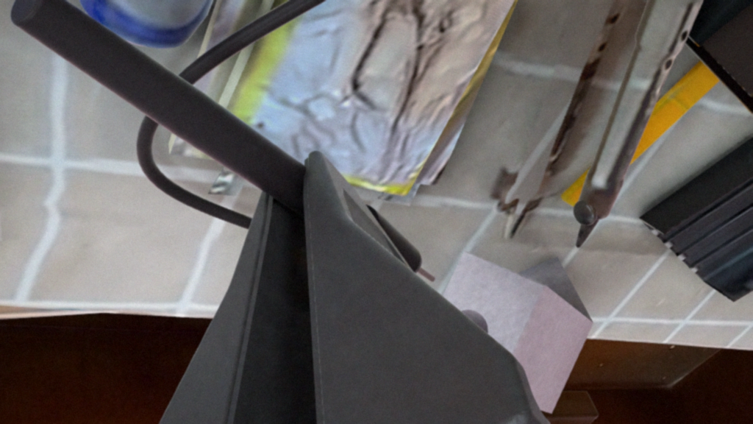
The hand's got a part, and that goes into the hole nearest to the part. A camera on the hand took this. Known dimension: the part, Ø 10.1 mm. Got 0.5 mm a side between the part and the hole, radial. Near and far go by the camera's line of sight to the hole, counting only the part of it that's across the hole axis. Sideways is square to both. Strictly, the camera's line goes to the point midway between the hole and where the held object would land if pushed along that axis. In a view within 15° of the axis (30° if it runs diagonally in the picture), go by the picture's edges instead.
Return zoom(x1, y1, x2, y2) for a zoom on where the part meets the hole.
zoom(360, 240, 530, 410)
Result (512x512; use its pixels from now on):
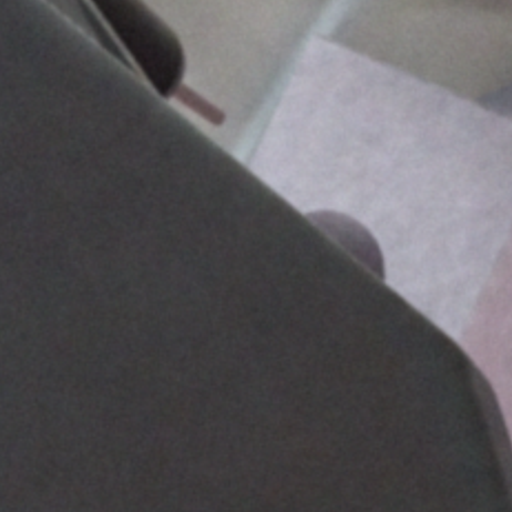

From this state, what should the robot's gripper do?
Tilt the part's rear end 3 degrees down in the image and 3 degrees toward the camera, pivoting on its leading end. Move the part 7.5 mm down in the image and 5.1 mm toward the camera. Then slide it straight in.

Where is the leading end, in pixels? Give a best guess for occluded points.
(225, 122)

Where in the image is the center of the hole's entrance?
(321, 276)

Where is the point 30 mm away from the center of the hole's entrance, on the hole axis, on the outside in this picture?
(166, 203)

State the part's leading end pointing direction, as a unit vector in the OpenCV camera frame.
[0.50, 0.37, 0.78]

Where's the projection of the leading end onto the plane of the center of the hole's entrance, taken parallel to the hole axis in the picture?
(312, 171)
